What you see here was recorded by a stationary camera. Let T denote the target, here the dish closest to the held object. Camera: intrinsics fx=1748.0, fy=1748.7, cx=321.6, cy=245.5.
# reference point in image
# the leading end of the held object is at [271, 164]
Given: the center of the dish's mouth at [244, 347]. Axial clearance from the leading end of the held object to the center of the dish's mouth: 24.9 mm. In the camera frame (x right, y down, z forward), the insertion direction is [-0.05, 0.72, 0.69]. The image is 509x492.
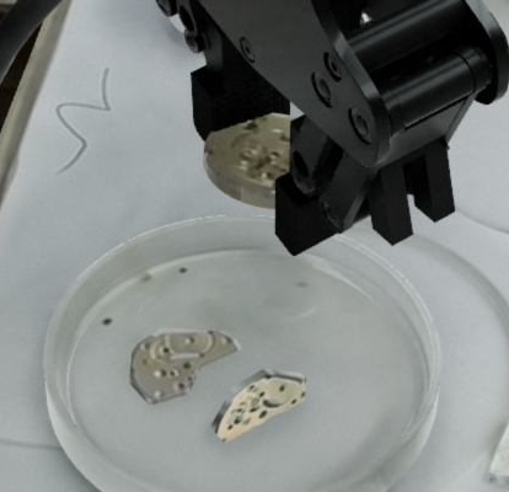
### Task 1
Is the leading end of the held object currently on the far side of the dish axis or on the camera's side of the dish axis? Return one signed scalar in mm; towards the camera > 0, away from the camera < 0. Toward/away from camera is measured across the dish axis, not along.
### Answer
-25

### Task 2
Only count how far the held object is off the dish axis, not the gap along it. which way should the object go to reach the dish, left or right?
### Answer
left

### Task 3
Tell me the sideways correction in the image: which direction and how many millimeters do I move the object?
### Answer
Left, 4 mm

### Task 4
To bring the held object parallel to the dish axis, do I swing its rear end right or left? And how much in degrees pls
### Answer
5° left

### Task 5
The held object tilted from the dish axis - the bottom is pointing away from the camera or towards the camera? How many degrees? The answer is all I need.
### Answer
3° towards

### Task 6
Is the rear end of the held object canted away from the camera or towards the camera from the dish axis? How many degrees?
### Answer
3° away
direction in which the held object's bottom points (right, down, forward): [-0.13, 0.75, 0.65]
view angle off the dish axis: 43°
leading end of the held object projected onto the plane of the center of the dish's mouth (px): [268, 257]
